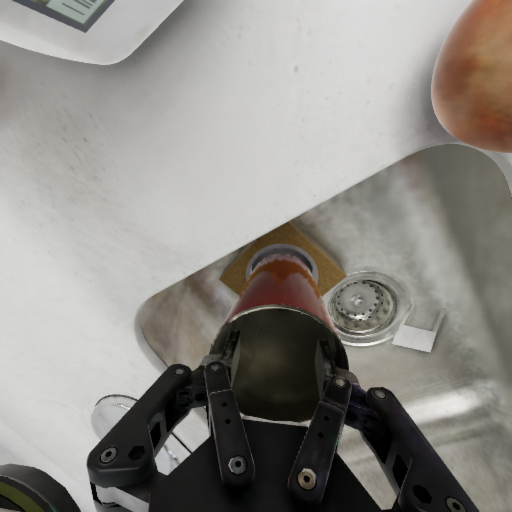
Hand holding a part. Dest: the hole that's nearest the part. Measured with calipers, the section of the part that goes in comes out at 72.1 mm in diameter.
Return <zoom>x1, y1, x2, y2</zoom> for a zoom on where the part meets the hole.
<zoom>110, 130, 360, 380</zoom>
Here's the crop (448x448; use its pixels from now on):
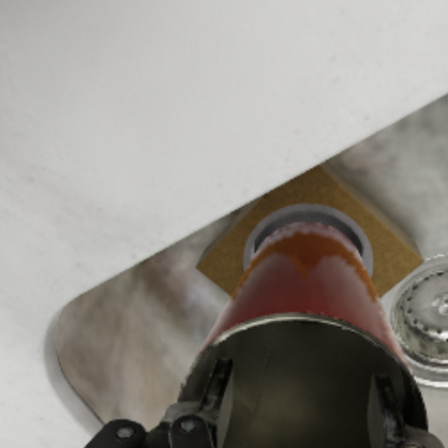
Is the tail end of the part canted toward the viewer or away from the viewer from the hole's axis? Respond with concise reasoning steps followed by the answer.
If it were straight, the part would be seen about 28° from end-on
It's seen about 22° from end-on
Its tail end leans 28 - 22 = 6° toward the viewer, so its leading end points away from the viewer
Final answer: toward
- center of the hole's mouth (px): x=307, y=264
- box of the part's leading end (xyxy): [252, 221, 362, 323]
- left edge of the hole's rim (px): x=250, y=262
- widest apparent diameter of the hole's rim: 116 px
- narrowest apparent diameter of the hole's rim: 102 px
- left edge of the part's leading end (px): x=252, y=271
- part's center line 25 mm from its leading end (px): x=306, y=290
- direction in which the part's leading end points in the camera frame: [0.11, -0.29, 0.95]
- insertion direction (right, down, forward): [0.10, -0.38, 0.92]
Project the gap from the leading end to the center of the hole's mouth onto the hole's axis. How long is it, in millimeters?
Can't tell exactly from this far: about 0 to 17 mm. A closer look would settle it.
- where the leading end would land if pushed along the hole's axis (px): x=307, y=264
